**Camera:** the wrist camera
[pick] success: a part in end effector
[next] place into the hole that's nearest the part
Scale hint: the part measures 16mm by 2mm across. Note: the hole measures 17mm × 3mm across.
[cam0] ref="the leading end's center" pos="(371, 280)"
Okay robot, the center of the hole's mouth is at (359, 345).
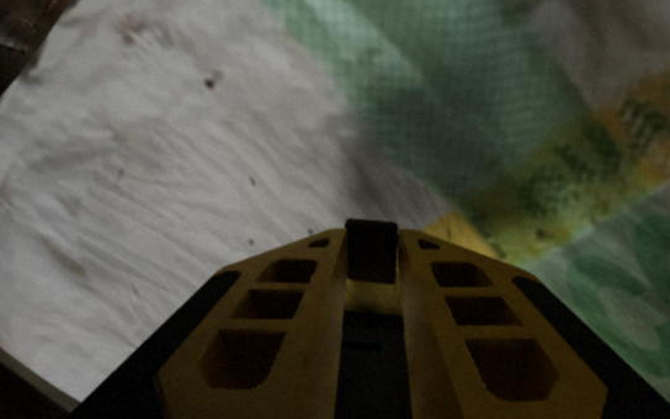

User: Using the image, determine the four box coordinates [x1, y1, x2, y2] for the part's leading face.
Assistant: [347, 275, 395, 285]
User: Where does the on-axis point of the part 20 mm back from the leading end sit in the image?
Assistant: (371, 232)
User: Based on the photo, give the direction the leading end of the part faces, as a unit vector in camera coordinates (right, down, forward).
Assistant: [0.01, 0.91, 0.42]
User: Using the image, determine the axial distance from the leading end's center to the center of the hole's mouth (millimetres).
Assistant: 31.6 mm
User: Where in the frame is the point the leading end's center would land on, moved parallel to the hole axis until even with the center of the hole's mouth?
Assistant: (371, 333)
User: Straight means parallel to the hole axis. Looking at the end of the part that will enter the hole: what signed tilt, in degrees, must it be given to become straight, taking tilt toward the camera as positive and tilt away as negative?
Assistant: -5°
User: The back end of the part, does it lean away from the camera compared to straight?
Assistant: Yes
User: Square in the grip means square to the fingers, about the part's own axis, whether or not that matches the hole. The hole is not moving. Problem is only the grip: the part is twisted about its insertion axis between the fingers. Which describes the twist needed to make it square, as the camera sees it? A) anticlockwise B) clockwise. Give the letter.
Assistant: A
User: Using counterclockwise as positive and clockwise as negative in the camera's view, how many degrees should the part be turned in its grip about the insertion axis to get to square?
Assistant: +7°
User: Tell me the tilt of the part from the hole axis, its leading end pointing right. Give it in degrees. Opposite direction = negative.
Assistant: 0
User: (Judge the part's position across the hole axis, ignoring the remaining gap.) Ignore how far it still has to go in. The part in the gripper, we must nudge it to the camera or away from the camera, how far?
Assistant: To the camera, 4.4 mm.
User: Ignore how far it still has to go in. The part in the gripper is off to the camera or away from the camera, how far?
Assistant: Away from the camera, 4.4 mm.
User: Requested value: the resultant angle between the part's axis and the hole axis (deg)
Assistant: 5°
